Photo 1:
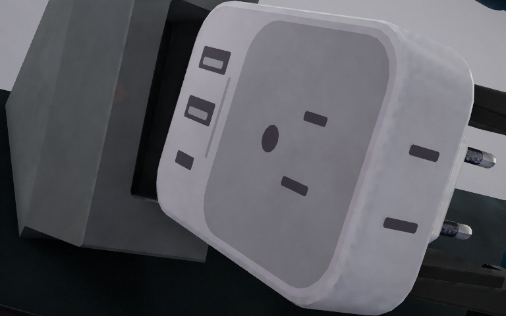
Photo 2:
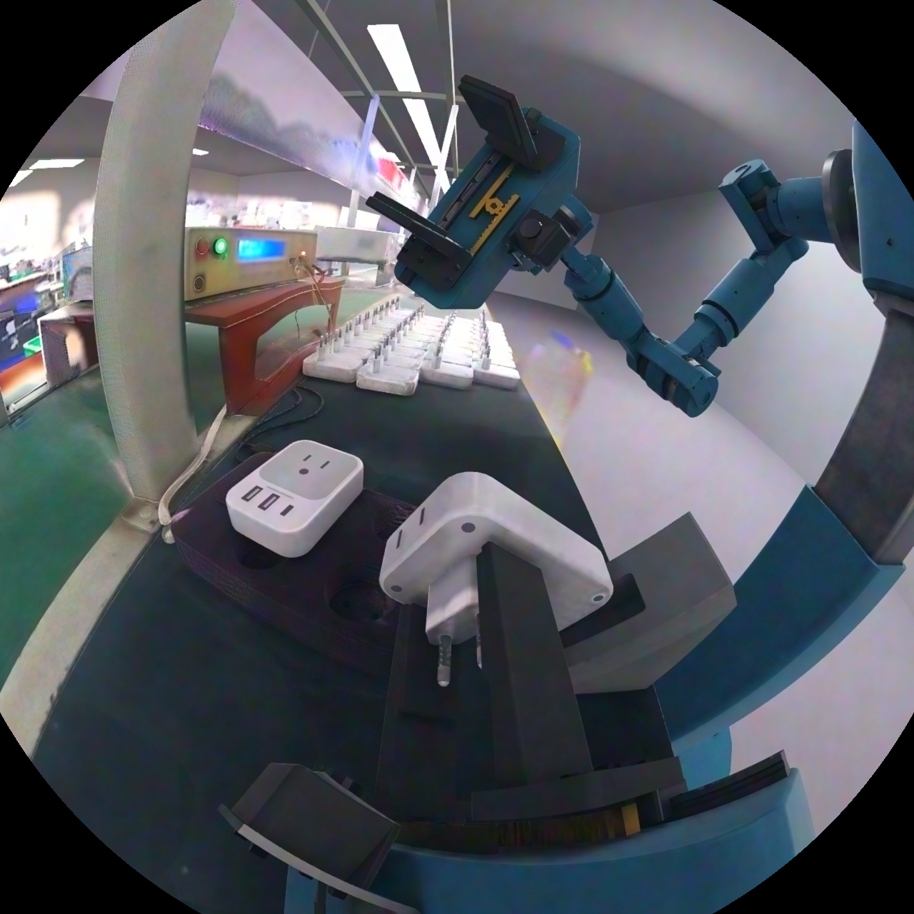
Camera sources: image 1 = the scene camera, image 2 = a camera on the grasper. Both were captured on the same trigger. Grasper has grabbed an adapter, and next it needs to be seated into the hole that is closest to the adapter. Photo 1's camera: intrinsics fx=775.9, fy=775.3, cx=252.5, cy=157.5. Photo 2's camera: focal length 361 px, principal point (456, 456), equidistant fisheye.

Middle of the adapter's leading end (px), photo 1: (206, 109)
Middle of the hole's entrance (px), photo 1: (180, 104)
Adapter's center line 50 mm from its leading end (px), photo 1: (307, 148)
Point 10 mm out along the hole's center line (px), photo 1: (199, 105)
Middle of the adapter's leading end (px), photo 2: (567, 607)
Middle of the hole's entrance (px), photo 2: (584, 617)
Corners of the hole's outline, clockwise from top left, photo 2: (530, 621), (631, 570), (646, 609), (537, 659)
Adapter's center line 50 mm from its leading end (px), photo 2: (486, 568)
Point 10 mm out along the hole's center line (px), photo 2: (575, 612)
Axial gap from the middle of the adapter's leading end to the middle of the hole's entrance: 15.9 mm
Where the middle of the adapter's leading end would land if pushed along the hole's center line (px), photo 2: (582, 615)
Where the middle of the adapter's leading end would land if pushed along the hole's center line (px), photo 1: (175, 106)
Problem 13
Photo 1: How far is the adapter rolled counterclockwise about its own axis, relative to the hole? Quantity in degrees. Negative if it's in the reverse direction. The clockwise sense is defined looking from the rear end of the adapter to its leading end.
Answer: 0
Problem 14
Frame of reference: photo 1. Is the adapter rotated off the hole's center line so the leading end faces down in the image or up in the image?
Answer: Up
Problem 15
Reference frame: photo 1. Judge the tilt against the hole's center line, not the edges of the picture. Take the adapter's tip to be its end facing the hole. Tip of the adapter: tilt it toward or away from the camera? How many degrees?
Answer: Toward, 7°
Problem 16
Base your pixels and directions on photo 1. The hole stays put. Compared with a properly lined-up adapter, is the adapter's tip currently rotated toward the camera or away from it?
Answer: The tip is rotated 7° away from the camera.
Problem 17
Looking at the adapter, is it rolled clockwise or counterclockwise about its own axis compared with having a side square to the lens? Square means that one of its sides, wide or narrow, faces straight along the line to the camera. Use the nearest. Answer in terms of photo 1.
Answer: Counterclockwise
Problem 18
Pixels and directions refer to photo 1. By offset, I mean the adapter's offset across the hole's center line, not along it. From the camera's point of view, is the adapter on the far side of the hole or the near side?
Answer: The near side
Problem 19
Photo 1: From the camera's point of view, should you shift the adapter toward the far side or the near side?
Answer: The far side
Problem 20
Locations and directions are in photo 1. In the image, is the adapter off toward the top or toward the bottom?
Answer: Bottom
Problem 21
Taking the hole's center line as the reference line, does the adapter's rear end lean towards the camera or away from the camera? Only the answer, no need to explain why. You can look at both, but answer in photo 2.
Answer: Away
